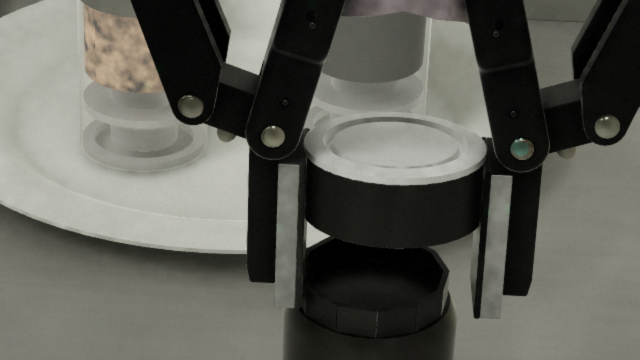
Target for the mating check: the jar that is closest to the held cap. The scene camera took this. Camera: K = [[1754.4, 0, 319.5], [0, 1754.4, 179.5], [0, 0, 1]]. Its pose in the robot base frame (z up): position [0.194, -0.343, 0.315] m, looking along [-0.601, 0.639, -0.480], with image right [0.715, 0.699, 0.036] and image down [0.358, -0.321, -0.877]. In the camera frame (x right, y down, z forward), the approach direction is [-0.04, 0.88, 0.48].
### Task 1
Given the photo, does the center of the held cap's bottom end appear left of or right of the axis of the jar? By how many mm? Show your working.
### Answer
Bottom at (391, 211), jar at (372, 269)
Gap along the axis ≈ 15.9 mm
Pushed straight on, it lands at (388, 270)
Its miss has a component of 15.3 px right
Scale that way ≈ 4.31 px/mm
Offset = 15.3 / 4.31 = 3.5 mm
So: 3.5 mm right
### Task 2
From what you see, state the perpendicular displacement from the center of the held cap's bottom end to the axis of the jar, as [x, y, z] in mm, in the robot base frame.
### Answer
[-2.7, -2.4, 0.0]
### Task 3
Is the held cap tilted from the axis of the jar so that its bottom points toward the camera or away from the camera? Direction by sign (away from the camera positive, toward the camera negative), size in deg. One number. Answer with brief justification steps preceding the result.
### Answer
If it were straight, the held cap would be seen about 60° from end-on
It's seen about 67° from end-on
Its back end leans 67 - 60 = 7° away from the camera, so its bottom points toward the camera
So: -7
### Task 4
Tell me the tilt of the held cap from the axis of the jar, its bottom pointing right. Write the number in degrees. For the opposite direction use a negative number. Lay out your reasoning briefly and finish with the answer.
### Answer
Bottom at (391, 211)
10 mm back along its center line: (393, 170)
If it were straight, that would be at (394, 172)
The difference has a component of 0.6 px left
At about 4.44 px/mm, that's 0.6 / 4.44 = 0.1 mm
Its back end leans asin(0.1 / 10) = 1° that way, so its bottom points right
So: 1
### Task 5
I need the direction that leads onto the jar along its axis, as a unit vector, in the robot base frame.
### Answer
[0.00, 0.00, -1.00]
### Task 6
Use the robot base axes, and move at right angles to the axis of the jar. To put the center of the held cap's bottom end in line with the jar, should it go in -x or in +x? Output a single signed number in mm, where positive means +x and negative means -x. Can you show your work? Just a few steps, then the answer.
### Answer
Move right ≈ -3.6 mm, along [0.76, 0.65, 0.00]
Move away from the camera ≈ 0.0 mm, along [-0.65, 0.76, 0.00]
x: -3.6 × 0.76 + 0.0 × -0.65 = -2.7 mm
So: -2.7
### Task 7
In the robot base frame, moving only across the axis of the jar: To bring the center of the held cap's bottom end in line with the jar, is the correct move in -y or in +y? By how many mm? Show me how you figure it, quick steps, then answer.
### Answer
Move right ≈ -3.6 mm, along [0.76, 0.65, 0.00]
Move away from the camera ≈ 0.0 mm, along [-0.65, 0.76, 0.00]
y: -3.6 × 0.65 + 0.0 × 0.76 = -2.3 mm
So: 2.3 mm -y
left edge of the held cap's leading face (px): (301, 206)
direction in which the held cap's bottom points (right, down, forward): [-0.03, 0.93, 0.38]
